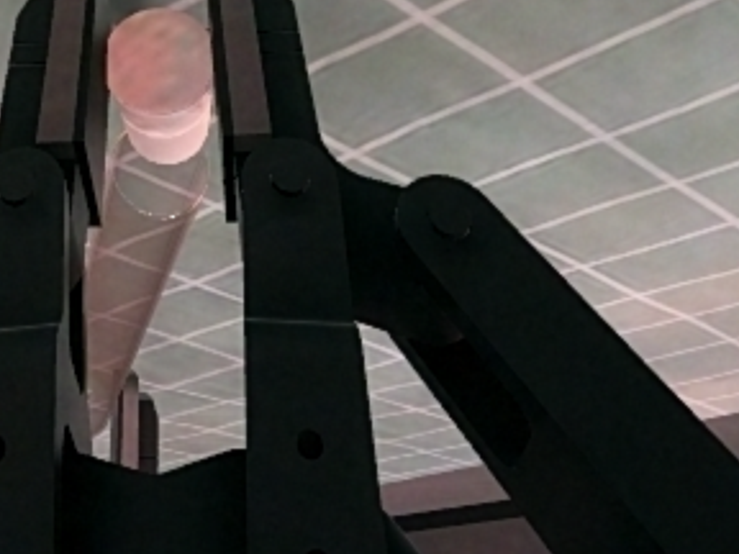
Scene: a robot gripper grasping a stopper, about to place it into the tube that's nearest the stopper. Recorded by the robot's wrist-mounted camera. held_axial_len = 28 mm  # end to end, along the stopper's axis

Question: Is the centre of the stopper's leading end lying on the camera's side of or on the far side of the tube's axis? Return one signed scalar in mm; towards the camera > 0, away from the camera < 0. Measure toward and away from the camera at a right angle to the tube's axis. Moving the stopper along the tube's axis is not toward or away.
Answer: -7.0
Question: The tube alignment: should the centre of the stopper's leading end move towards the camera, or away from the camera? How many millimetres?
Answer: Towards, 7.0 mm
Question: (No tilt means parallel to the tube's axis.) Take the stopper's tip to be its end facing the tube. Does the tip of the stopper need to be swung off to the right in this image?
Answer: No.
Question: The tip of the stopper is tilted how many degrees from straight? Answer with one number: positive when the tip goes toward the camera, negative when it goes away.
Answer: -7°
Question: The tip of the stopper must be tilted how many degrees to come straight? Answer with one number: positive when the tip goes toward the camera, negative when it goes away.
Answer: +7°
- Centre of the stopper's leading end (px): [167, 124]
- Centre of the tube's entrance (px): [159, 165]
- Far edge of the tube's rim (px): [172, 123]
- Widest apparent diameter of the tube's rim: 96 px
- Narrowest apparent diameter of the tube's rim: 88 px
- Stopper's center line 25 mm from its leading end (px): [160, 65]
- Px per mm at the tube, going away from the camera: 5.0
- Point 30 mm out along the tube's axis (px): [185, 86]
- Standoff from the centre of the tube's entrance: 2.8 mm
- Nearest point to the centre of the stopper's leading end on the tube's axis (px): [161, 159]
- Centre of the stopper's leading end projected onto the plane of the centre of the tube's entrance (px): [165, 131]
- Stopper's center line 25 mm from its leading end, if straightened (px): [188, 57]
